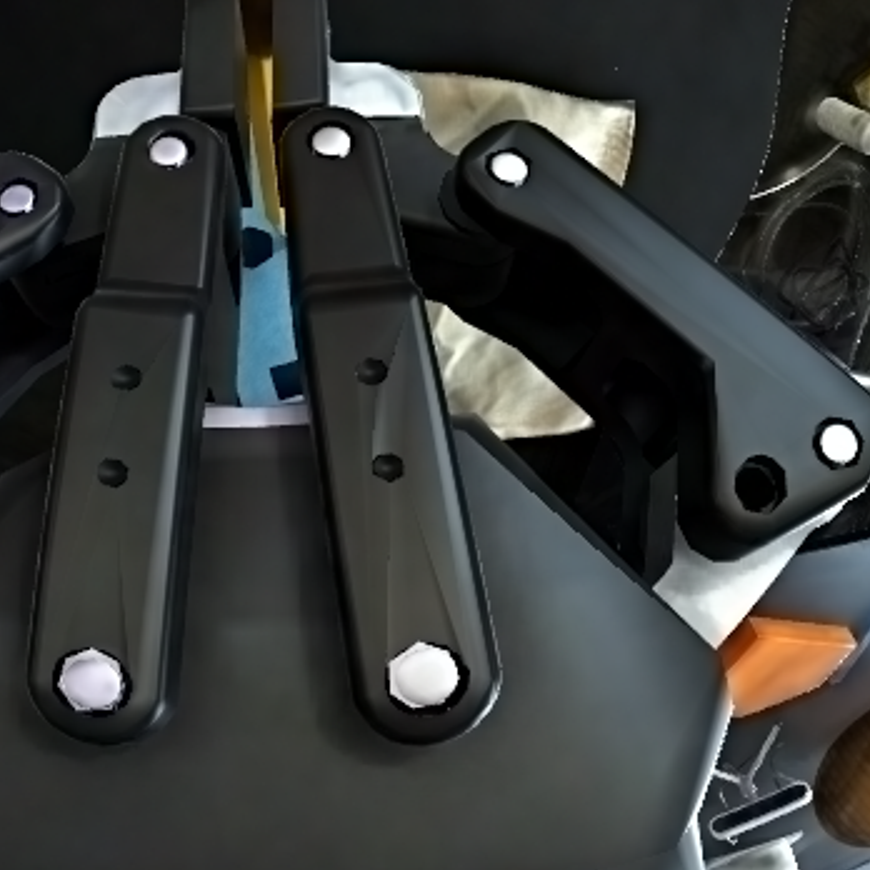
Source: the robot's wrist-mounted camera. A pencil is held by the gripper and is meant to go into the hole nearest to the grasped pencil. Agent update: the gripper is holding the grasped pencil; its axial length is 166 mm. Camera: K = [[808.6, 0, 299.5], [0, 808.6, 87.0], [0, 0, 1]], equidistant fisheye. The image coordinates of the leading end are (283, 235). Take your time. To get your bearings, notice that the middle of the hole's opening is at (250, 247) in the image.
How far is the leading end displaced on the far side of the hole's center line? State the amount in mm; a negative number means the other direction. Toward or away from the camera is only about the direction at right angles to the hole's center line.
1
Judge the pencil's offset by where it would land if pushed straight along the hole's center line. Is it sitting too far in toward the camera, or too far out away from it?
Too far out away from it
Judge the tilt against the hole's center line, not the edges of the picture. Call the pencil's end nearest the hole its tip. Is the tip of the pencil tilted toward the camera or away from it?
away
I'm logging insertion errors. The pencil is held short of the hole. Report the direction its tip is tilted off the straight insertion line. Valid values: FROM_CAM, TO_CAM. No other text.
FROM_CAM
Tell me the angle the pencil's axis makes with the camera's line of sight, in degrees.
25°
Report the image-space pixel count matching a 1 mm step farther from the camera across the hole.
3.5
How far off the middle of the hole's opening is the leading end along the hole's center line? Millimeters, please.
0 mm
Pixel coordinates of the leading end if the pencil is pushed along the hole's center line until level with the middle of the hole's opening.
(283, 236)
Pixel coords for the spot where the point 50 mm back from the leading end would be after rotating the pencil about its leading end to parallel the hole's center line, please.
(265, 105)
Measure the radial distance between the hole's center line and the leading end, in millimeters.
9 mm
